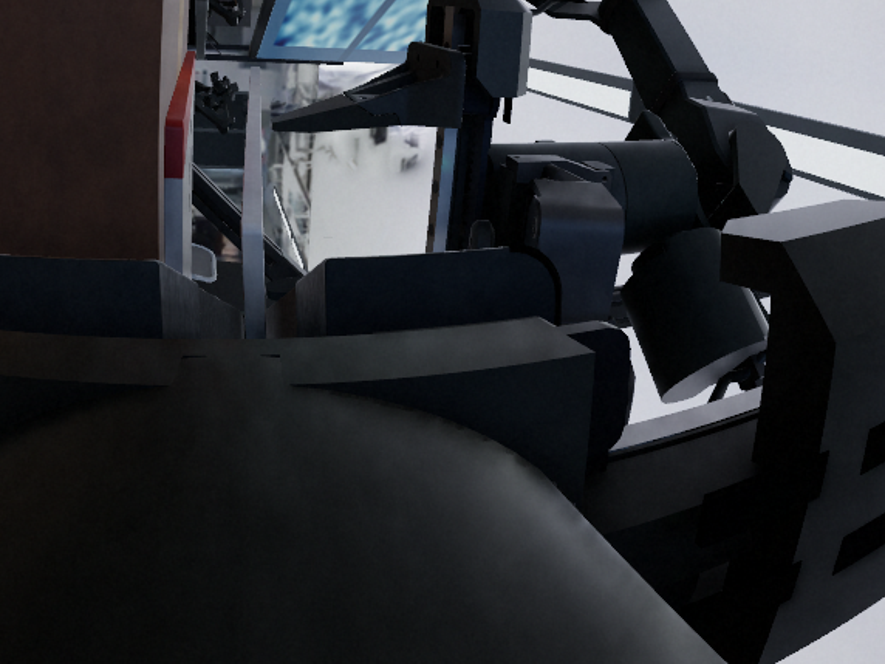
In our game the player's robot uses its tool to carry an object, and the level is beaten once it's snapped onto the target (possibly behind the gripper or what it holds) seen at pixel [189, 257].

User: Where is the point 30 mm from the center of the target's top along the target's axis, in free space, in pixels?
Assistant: [276, 258]
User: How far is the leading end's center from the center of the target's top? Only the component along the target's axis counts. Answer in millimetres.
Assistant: 20.8 mm
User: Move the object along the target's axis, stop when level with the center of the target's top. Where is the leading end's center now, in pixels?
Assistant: [188, 300]
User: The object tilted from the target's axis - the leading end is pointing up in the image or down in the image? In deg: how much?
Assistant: 1° down
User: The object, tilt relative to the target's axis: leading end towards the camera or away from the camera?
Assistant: Away
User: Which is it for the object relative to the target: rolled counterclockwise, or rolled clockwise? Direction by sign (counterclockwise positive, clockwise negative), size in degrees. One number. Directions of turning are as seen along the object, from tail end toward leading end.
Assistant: 4
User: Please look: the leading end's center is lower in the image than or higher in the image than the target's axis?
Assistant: Lower
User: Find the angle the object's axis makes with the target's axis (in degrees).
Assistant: 6
